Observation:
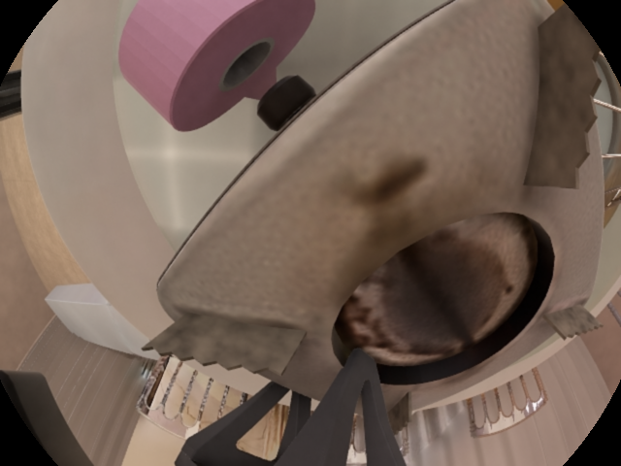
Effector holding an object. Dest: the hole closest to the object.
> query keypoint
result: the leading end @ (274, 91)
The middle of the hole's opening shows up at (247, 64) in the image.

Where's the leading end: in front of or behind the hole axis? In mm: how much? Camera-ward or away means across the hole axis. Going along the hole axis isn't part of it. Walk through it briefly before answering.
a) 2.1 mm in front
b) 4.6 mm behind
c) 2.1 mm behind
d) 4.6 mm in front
Leading end at (274, 91), hole at (247, 64)
Gap along the axis ≈ 15.0 mm
Pushed straight in, it lands at (244, 64)
Its miss has a component of 1.9 px toward the viewer
Scale that way ≈ 0.92 px/mm
Offset = 1.9 / 0.92 = 2.1 mm
=> a

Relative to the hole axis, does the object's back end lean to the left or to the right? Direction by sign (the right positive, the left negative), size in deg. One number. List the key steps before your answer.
Leading end at (274, 91)
50 mm back along its center line: (369, 191)
If it were straight, that would be at (368, 191)
The difference has a component of 0.5 px to the right
At about 2.62 px/mm, that's 0.5 / 2.62 = 0.2 mm
Its back end leans asin(0.2 / 50) = 0° that way
=> 0

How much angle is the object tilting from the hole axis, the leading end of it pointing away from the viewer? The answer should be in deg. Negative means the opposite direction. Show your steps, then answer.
If it were straight, the object would be seen about 79° from end-on
It's seen about 78° from end-on
Its back end leans 79 - 78 = 1° toward the viewer, so its leading end points away from the viewer
=> 1

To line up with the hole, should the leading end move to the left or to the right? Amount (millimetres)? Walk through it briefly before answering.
Leading end at (274, 91), hole at (247, 64)
Gap along the axis ≈ 15.0 mm
Pushed straight in, it lands at (244, 64)
Its miss has a component of 1.5 px to the left
Scale that way ≈ 2.82 px/mm
Offset = 1.5 / 2.82 = 0.5 mm
=> 0.5 mm right

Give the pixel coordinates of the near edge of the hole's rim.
(238, 57)

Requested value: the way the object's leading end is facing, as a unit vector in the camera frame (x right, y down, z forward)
[-0.69, -0.65, -0.32]
